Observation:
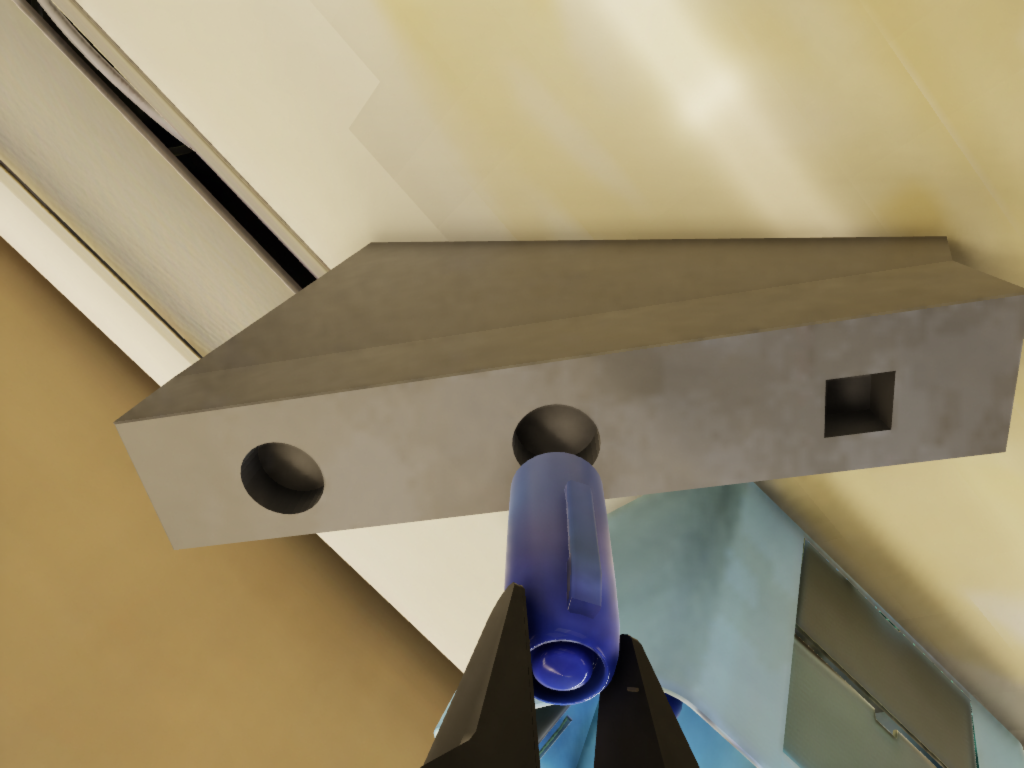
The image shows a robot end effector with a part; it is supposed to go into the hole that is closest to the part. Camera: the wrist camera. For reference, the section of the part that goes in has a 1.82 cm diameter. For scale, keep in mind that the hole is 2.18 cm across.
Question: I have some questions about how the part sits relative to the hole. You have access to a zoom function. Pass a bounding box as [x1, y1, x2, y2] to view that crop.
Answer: [300, 130, 890, 720]
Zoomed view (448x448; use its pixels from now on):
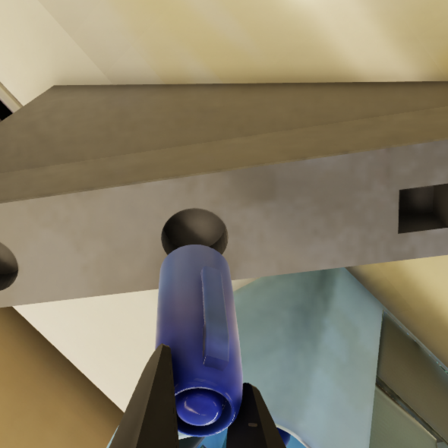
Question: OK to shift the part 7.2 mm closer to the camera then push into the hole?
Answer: Not yet. That move goes the wrong way. Move the part 7.2 mm farther from the camera. Then guide it straight in.
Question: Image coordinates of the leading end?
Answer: [194, 273]
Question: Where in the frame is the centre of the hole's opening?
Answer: [194, 238]
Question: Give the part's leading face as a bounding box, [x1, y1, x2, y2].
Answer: [160, 243, 229, 301]
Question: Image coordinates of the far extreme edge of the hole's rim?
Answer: [195, 267]
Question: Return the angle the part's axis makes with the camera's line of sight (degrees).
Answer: 34
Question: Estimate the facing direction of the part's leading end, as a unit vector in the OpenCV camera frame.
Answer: [0.04, -0.41, 0.91]
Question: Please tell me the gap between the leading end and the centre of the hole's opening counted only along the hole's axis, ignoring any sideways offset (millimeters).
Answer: 31.3
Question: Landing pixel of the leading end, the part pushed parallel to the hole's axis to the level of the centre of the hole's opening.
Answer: [192, 218]
